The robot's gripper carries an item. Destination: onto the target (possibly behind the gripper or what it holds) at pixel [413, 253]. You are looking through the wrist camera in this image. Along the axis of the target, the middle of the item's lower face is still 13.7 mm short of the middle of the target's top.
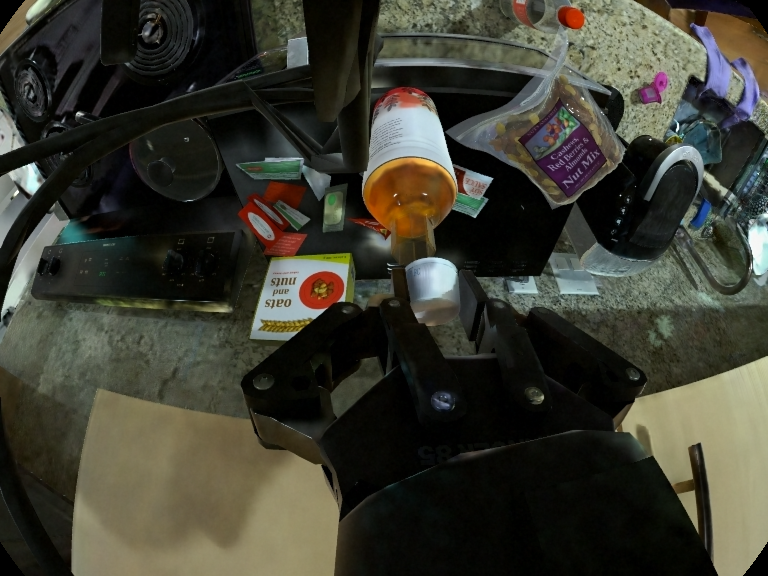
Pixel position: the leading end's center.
[429, 275]
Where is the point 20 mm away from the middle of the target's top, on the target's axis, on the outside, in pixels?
[415, 281]
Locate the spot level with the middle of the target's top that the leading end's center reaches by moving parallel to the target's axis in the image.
[427, 256]
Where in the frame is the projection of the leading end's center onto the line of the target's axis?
[415, 271]
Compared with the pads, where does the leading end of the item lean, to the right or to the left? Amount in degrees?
Right, 1°
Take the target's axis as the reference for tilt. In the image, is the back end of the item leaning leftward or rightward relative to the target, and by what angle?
Leftward, 2°
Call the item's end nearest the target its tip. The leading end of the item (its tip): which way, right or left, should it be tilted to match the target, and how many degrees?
Left, 2°
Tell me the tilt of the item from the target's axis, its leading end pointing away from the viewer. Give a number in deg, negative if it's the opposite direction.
-1
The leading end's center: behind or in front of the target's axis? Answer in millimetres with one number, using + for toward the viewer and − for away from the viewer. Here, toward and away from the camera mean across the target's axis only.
-4.2
